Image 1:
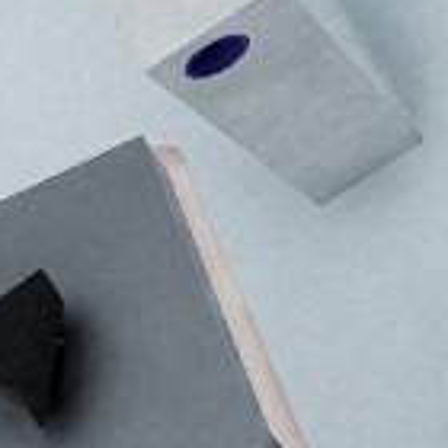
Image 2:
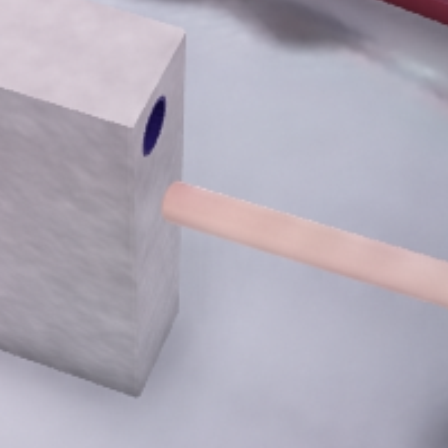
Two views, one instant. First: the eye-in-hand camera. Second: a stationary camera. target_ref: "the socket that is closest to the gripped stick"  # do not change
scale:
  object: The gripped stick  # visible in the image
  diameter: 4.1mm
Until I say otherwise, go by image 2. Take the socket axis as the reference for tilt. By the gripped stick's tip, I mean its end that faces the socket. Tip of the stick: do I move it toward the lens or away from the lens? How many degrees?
Toward the lens, 8°
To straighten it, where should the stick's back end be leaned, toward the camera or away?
It should be leaned away from the camera.
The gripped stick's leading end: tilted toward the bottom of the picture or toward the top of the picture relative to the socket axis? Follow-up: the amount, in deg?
Down, 1 deg
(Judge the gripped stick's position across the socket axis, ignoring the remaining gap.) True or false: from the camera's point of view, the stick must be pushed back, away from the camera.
True
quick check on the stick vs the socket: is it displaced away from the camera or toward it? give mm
toward the camera, 6.2 mm
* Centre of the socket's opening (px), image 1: x=217, y=56
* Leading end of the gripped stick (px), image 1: x=158, y=155
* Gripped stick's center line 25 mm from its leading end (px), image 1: x=259, y=395
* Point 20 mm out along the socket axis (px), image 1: x=322, y=242
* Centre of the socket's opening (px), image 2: x=154, y=126
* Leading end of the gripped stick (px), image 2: x=168, y=200
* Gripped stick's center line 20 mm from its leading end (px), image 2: x=359, y=258
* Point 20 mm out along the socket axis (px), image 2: x=337, y=182
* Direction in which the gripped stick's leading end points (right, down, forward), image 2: [-0.93, -0.28, 0.22]
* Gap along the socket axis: 5.1 mm
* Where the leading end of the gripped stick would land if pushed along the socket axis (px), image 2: x=119, y=184
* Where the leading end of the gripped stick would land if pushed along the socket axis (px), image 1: x=131, y=108
